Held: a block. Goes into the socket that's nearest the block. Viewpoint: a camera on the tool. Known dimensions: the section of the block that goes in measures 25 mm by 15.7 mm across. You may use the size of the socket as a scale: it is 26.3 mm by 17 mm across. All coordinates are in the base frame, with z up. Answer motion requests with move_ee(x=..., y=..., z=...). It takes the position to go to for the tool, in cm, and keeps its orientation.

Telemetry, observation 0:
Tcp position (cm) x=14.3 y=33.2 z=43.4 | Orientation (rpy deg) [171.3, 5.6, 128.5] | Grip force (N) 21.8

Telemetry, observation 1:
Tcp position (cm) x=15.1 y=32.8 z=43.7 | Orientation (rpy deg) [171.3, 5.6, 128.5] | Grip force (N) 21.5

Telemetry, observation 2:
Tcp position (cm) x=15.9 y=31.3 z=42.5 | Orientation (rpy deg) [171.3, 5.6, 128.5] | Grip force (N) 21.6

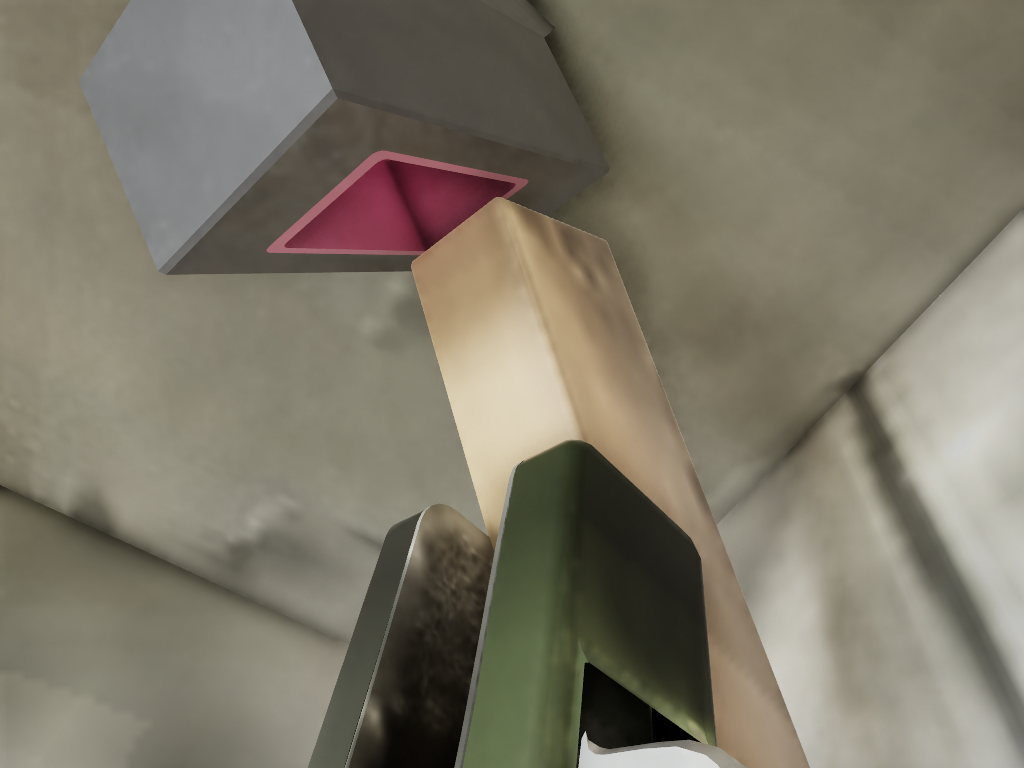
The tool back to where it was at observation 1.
move_ee(x=15.1, y=32.8, z=43.7)
